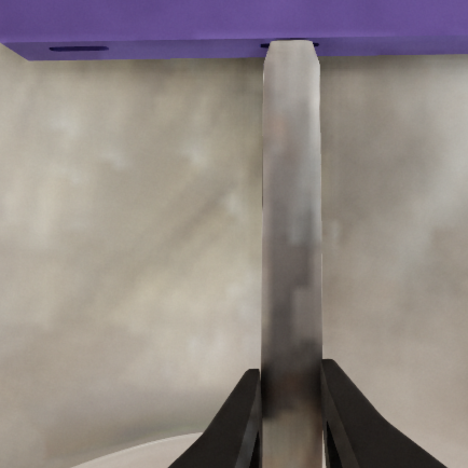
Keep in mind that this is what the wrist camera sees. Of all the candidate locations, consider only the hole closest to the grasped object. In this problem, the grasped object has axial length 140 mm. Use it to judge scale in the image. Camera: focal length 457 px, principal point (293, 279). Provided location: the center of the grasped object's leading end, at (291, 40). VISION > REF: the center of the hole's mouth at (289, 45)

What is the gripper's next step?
Swing the grasped object's back end 15° closer to the camera, pivoting on its leading end. Move the grasped object 4 mm farther from the camera. Then push it straight in.
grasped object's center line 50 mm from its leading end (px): (291, 283)
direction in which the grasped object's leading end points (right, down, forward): [0.00, -0.94, -0.35]
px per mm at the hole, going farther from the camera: 2.1
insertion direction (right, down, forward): [-0.01, -1.00, -0.09]
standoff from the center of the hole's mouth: 1 mm
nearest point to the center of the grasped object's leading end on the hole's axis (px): (289, 48)
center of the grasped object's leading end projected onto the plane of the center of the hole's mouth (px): (291, 37)
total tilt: 15°
